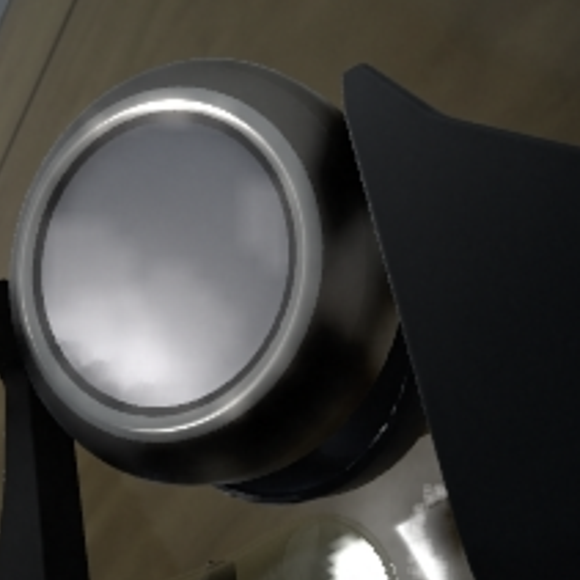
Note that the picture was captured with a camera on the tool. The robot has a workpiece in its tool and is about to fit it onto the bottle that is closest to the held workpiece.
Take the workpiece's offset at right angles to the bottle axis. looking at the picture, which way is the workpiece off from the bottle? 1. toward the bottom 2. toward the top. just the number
2
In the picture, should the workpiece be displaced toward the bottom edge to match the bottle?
Yes
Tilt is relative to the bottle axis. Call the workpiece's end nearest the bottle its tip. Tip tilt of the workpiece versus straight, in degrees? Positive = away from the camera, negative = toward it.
+15°
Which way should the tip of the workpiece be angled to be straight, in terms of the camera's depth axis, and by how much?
Toward the camera, 15°
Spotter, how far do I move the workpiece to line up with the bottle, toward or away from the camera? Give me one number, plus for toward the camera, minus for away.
+1.6 mm
